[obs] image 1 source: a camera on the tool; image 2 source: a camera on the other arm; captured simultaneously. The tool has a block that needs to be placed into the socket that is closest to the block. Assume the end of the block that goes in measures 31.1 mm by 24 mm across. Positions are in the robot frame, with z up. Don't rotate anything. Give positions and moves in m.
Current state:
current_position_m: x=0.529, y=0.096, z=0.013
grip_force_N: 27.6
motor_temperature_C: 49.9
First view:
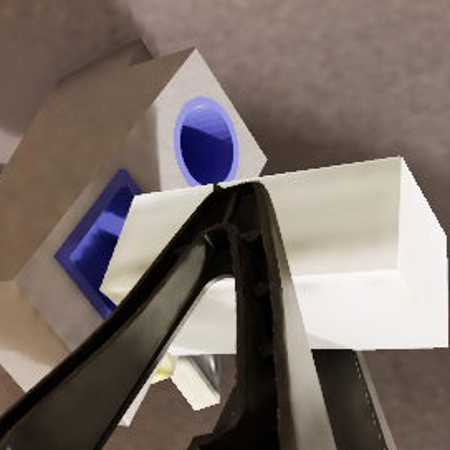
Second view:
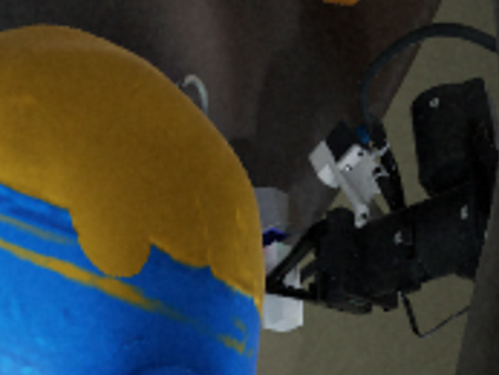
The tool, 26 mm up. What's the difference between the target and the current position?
x=0.000, y=0.000, z=0.026
